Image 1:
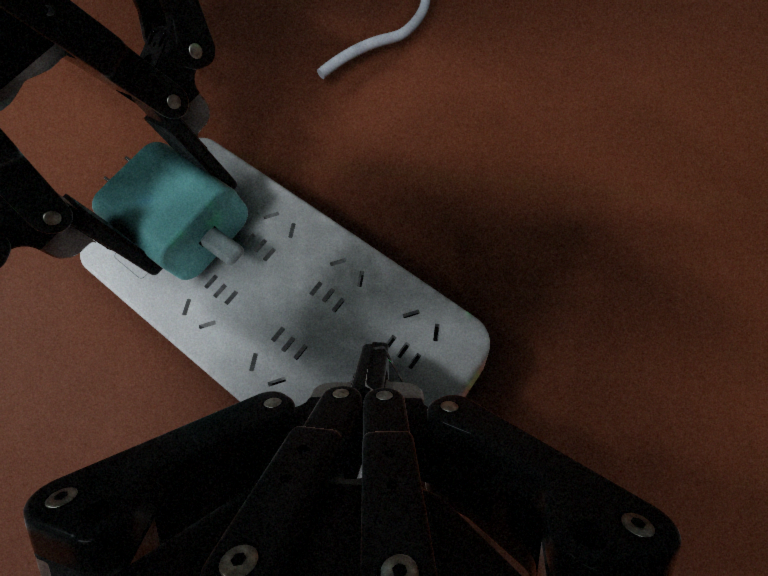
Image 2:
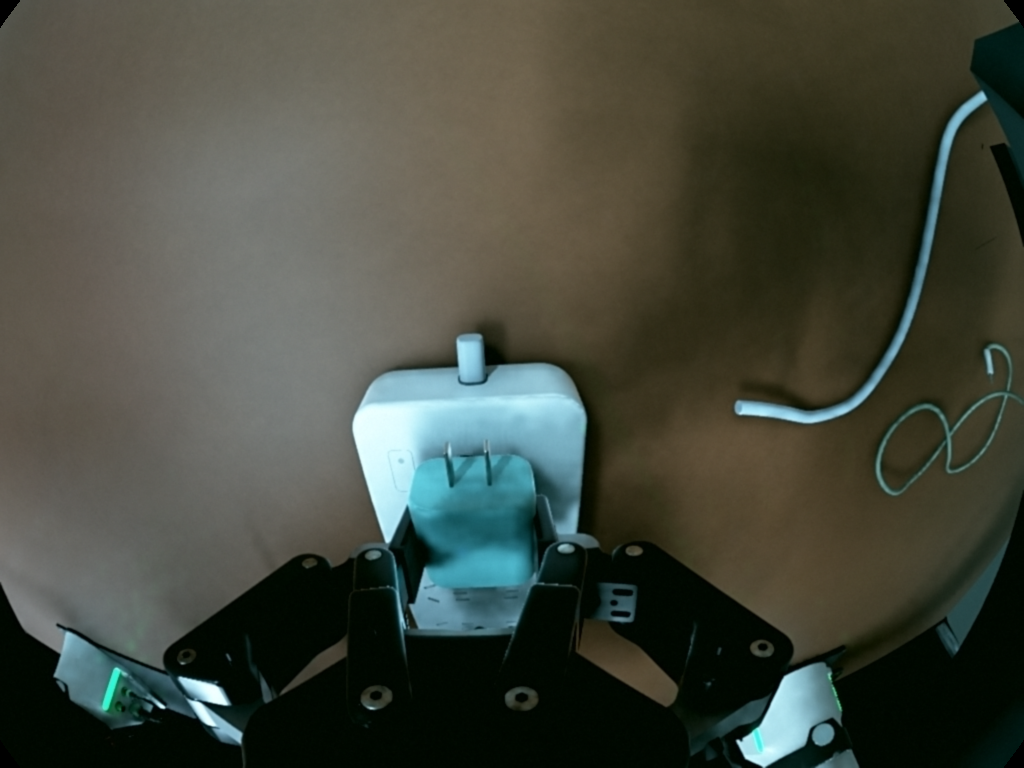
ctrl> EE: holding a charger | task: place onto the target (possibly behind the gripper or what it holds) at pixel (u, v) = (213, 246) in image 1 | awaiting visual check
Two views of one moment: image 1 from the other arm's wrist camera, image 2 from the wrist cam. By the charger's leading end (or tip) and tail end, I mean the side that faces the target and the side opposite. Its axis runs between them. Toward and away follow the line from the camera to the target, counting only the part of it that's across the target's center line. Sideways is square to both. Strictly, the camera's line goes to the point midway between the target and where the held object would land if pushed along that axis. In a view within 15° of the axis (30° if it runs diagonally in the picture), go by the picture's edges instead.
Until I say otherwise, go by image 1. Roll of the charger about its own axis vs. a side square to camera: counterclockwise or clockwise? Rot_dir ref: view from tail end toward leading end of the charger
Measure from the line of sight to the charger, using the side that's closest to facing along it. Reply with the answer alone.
Counterclockwise
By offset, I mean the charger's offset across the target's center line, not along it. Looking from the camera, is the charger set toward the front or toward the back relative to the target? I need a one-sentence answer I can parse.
It is set toward the back.
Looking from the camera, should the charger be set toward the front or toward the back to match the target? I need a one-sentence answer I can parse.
It should be set toward the front.
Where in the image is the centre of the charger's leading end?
(191, 226)
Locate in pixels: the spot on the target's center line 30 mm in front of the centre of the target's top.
(178, 214)
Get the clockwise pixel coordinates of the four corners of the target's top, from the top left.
(67, 253), (196, 128), (363, 239), (234, 397)
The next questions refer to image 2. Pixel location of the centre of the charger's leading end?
(476, 497)
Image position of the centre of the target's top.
(477, 516)
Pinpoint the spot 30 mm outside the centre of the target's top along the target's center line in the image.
(476, 572)
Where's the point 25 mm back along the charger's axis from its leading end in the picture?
(476, 545)
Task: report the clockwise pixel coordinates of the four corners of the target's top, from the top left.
(345, 408), (589, 395), (572, 584), (402, 591)
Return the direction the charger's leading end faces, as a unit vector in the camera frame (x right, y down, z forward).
[-0.05, -0.47, 0.88]
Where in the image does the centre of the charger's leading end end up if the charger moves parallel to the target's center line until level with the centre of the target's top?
(477, 492)
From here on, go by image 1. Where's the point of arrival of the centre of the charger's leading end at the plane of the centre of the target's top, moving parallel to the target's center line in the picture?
(194, 229)
